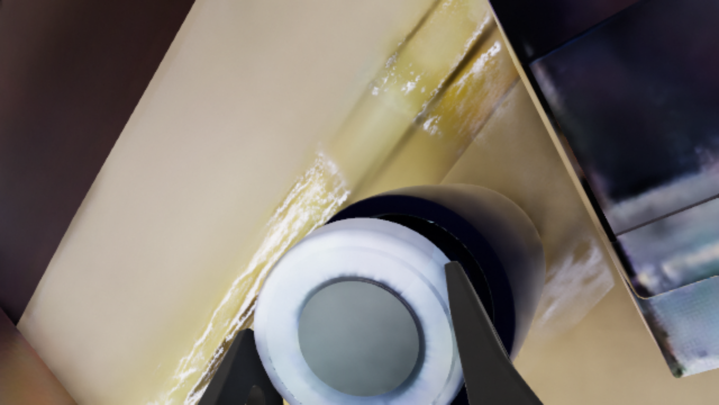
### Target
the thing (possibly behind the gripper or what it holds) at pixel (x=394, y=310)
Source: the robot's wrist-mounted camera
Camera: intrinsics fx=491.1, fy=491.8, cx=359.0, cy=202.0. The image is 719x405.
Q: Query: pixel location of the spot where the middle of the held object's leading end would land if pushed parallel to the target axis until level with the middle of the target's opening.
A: [385, 305]
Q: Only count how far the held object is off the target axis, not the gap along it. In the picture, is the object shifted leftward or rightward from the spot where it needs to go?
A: It's shifted leftward.
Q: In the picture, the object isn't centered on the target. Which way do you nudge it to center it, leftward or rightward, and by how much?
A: Rightward, 3.0 mm
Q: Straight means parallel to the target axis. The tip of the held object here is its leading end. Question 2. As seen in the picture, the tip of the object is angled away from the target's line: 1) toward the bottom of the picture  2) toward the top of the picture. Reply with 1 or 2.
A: 2
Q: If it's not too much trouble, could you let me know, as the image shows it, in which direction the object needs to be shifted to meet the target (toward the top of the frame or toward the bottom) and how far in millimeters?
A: Toward the bottom of the frame, 1.3 mm
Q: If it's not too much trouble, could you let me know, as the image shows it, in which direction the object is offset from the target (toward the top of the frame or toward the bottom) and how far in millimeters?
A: Toward the top of the frame, 1.3 mm
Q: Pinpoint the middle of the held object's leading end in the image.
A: [367, 317]
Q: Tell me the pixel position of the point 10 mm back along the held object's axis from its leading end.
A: [360, 332]
